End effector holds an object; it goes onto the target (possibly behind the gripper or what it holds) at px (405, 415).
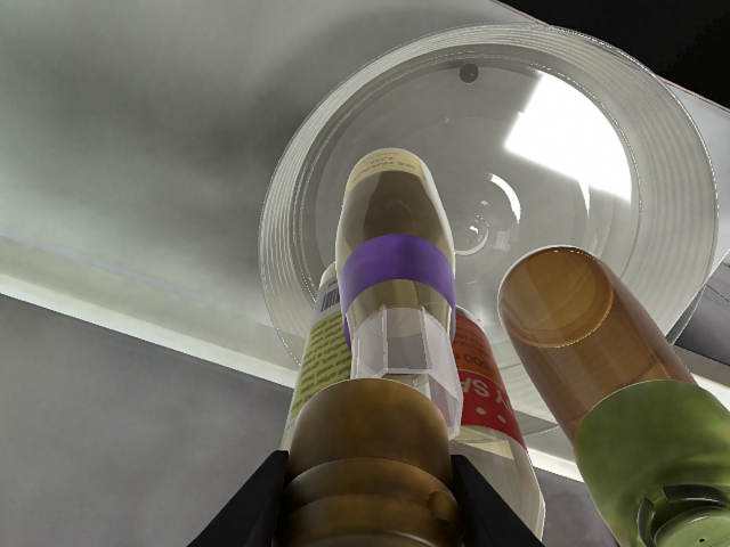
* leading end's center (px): [370, 432]
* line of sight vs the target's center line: 41°
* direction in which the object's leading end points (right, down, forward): [0.03, -0.52, 0.85]
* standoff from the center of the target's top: 6.7 mm
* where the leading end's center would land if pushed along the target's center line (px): [371, 412]
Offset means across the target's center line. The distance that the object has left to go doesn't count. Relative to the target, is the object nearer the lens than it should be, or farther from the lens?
Nearer
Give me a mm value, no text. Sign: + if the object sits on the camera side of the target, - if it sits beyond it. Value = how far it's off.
1.0
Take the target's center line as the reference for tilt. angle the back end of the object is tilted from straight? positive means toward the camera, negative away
-6°
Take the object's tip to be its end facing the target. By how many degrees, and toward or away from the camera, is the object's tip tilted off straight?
6 degrees, toward the camera.
